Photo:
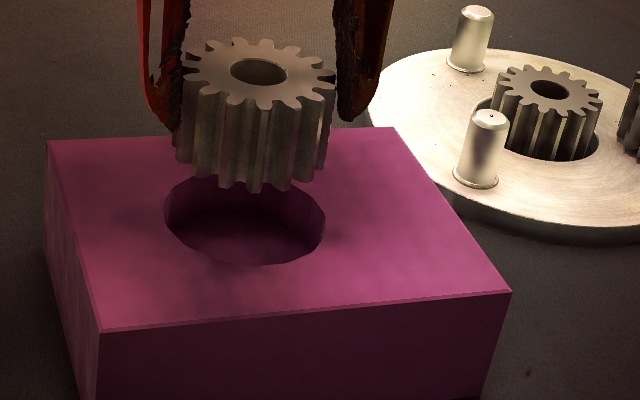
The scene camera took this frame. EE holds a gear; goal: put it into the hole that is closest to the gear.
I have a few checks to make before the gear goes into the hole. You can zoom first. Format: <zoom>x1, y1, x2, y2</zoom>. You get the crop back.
<zoom>100, 20, 390, 310</zoom>
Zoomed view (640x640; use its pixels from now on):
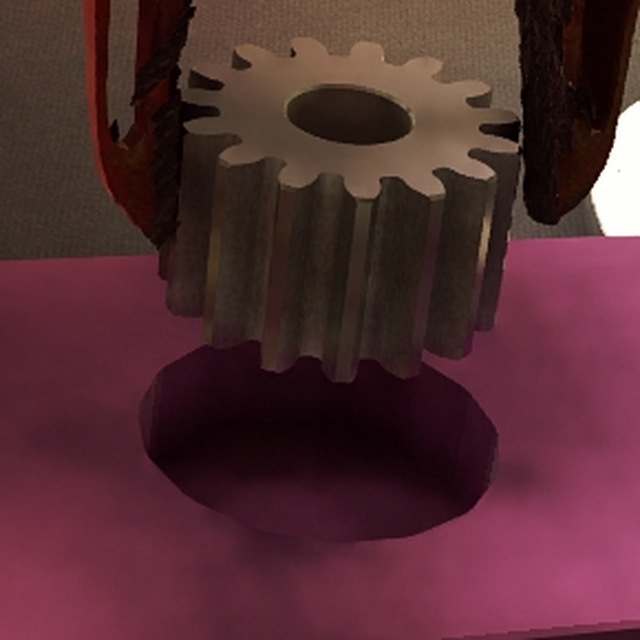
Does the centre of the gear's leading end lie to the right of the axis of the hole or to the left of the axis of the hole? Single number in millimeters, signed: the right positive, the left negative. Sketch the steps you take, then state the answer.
Leading end at (328, 292), hole at (320, 431)
Gap along the axis ≈ 19.7 mm
Pushed straight in, it lands at (309, 421)
Its miss has a component of 12.2 px to the left
Scale that way ≈ 7.8 px/mm
Offset = 12.2 / 7.8 = 1.6 mm
Answer: -1.6
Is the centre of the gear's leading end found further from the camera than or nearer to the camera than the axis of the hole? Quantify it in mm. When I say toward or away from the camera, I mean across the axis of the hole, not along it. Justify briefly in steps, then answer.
Leading end at (328, 292), hole at (320, 431)
Gap along the axis ≈ 19.7 mm
Pushed straight in, it lands at (309, 421)
Its miss has a component of 7.7 px further from the camera
Scale that way ≈ 4.39 px/mm
Offset = 7.7 / 4.39 = 1.8 mm
Answer: 1.8 mm further
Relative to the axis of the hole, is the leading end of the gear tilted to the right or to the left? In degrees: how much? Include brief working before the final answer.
Leading end at (328, 292)
20 mm back along its center line: (345, 149)
If it were straight, that would be at (348, 151)
The difference has a component of 3.4 px to the left
At about 8.32 px/mm, that's 3.4 / 8.32 = 0.4 mm
Its upper end leans asin(0.4 / 20) = 1° that way, so its leading end points to the right
Answer: 1 deg right
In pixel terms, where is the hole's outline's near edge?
(305, 539)
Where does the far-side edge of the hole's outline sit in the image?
(334, 334)
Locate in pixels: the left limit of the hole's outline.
(138, 404)
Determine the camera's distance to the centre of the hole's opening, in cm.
33.2 cm
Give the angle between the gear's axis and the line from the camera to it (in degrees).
60
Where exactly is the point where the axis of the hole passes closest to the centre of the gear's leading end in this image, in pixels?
(339, 301)
